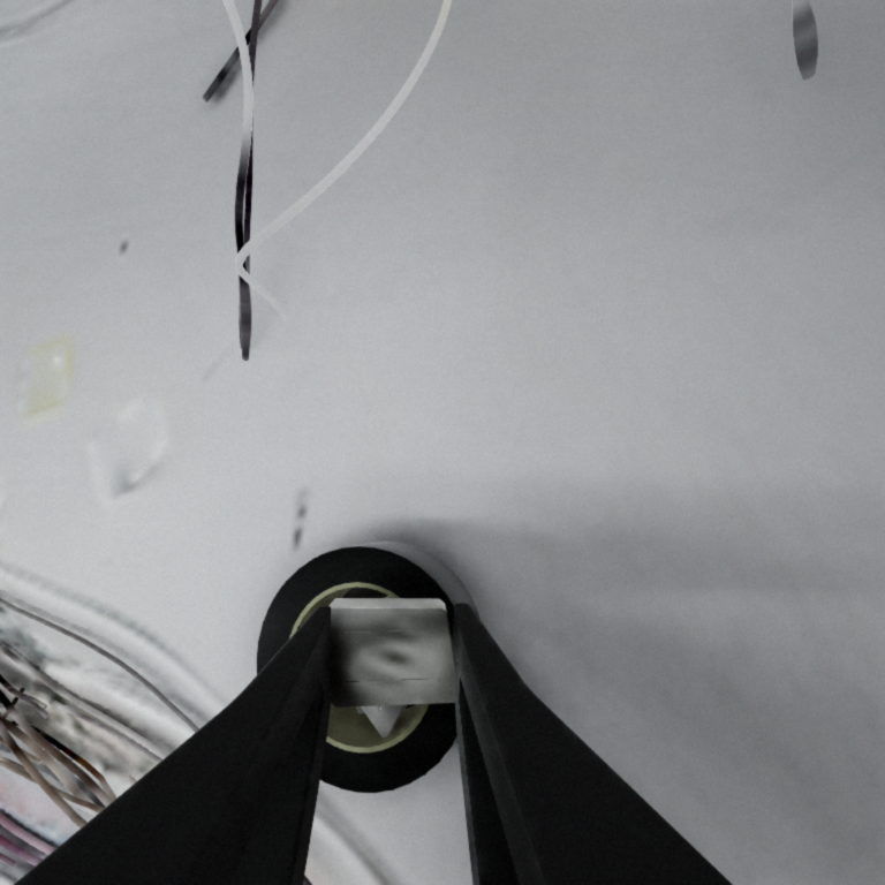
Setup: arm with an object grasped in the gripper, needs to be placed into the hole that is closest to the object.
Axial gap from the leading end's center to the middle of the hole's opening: 6 mm
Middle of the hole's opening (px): (357, 665)
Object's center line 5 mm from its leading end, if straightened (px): (387, 648)
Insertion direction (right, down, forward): [0.23, 0.15, 0.96]
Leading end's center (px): (394, 642)
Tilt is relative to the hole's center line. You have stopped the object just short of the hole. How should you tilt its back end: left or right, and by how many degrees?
Left, 17°
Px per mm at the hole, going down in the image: 4.3
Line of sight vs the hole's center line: 29°
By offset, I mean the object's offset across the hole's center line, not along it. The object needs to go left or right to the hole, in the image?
Left
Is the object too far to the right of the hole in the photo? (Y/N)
Y
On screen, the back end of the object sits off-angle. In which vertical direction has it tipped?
Down
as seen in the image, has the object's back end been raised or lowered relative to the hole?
it's been lowered.
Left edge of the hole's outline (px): (289, 659)
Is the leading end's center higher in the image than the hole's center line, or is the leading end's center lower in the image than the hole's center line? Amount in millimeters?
Higher, 8 mm
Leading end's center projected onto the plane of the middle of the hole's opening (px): (402, 635)
